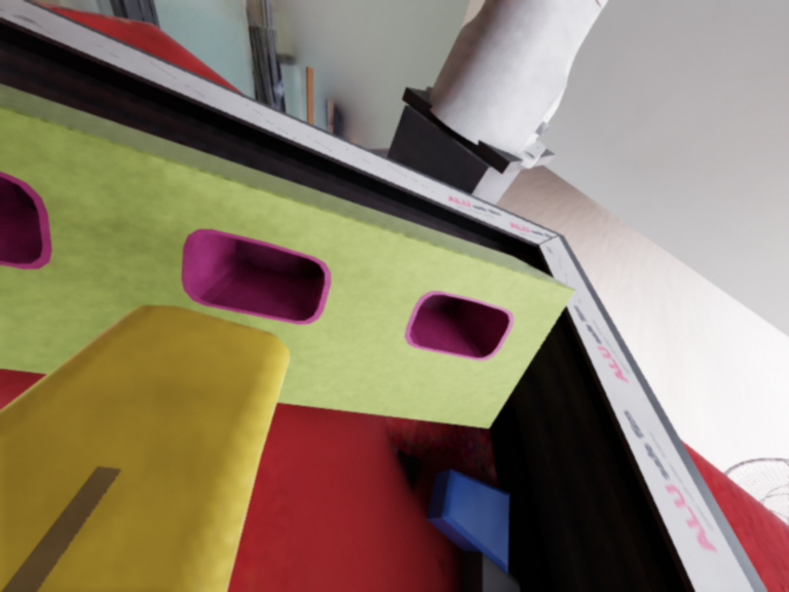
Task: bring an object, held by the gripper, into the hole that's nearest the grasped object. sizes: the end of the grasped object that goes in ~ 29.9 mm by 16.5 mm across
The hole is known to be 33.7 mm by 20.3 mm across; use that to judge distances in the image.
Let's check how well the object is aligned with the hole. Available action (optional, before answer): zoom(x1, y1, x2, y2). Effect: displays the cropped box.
zoom(20, 122, 490, 592)
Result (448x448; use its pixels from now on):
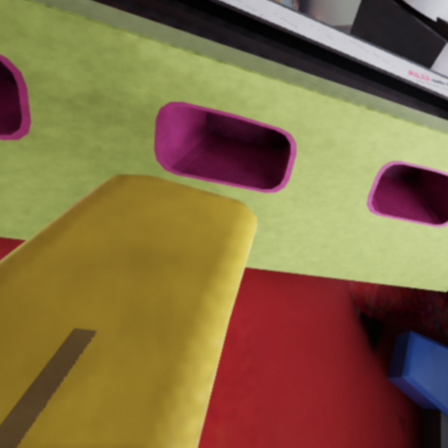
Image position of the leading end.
(193, 204)
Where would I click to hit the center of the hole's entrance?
(228, 151)
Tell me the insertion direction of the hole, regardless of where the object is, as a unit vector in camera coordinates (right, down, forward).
[-0.16, -0.42, 0.89]
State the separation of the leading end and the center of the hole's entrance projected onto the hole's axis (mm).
24
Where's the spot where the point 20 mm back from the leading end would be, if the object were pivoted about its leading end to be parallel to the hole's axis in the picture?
(137, 283)
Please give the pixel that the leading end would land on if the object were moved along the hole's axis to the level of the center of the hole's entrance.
(226, 159)
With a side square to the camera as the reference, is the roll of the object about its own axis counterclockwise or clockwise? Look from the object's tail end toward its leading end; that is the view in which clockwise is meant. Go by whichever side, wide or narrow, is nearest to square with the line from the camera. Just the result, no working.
counterclockwise
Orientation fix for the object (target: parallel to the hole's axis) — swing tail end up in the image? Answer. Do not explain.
yes
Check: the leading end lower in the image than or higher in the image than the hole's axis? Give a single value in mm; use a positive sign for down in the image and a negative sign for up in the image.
2
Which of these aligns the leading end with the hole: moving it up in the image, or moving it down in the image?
up
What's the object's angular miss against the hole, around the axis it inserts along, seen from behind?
6 degrees clockwise
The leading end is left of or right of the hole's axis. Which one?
left
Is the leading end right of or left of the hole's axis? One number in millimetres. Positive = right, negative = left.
-1
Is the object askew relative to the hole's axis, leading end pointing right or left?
right
